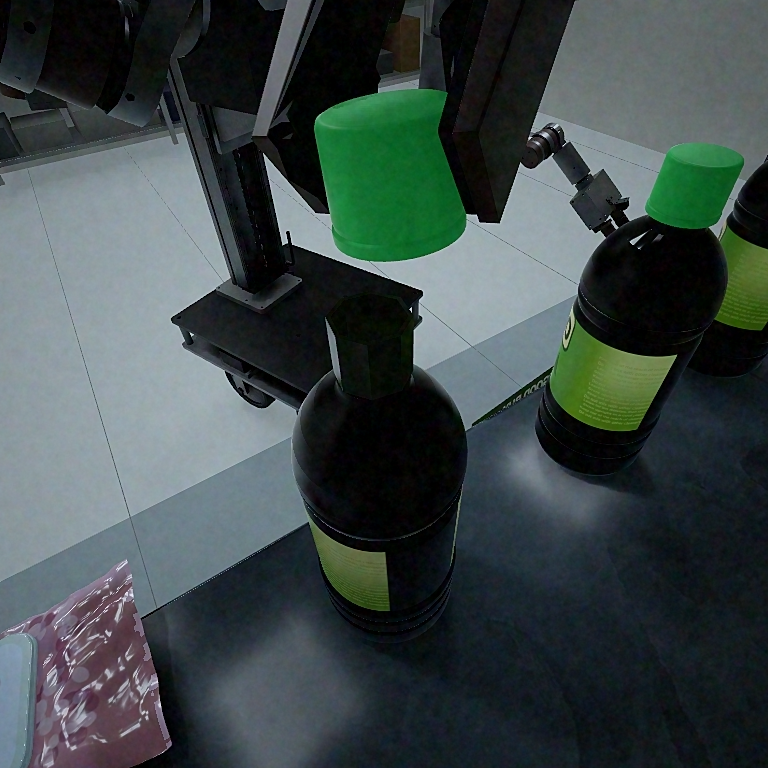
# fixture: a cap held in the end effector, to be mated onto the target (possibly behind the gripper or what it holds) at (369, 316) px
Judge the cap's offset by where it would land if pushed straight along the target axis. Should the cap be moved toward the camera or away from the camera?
away from the camera
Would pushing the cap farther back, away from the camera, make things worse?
No
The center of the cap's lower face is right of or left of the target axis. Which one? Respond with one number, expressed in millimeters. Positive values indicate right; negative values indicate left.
+8.6
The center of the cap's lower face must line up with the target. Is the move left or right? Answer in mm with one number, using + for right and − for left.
-8.6
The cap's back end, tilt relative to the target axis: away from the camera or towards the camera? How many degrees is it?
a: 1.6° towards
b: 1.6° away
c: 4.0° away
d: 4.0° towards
c
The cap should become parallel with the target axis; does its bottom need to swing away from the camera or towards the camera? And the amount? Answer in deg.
away, 4.0°
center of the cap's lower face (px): (399, 229)
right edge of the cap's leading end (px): (465, 220)
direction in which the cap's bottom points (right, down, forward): [0.13, 0.73, 0.67]
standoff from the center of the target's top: 28.9 mm
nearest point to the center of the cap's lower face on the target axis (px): (362, 219)
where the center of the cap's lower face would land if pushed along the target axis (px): (400, 328)
